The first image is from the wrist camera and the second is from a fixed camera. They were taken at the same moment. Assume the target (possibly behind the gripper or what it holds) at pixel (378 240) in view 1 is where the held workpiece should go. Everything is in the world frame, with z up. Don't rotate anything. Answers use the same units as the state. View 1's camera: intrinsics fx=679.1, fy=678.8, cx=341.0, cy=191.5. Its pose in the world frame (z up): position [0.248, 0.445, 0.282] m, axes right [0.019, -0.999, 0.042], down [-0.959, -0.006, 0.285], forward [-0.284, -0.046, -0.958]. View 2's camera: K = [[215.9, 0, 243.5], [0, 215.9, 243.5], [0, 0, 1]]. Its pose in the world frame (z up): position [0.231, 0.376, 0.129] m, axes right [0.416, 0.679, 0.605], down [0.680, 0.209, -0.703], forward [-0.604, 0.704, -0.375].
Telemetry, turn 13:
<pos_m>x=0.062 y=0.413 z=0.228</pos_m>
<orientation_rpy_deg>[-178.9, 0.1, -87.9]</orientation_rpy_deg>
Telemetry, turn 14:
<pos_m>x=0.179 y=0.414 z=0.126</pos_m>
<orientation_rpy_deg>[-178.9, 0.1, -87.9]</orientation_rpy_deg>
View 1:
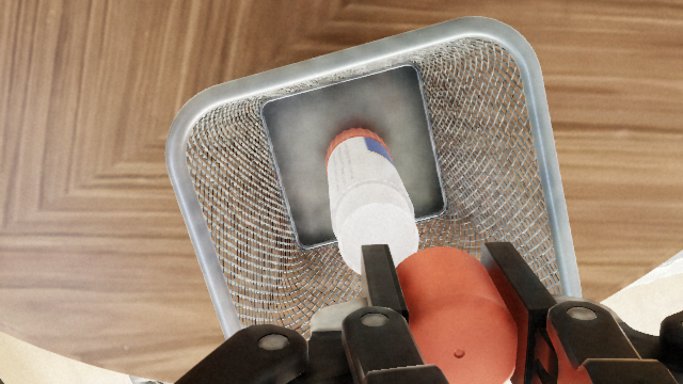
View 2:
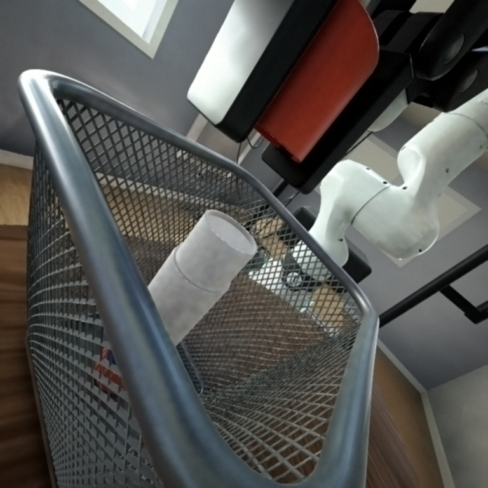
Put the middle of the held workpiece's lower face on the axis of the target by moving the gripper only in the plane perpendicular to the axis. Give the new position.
x=0.182 y=0.426 z=0.126
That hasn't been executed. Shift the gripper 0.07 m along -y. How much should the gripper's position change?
x=0.000 y=-0.070 z=0.000
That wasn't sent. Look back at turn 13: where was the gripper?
x=0.062 y=0.413 z=0.228
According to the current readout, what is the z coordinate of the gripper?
0.126 m
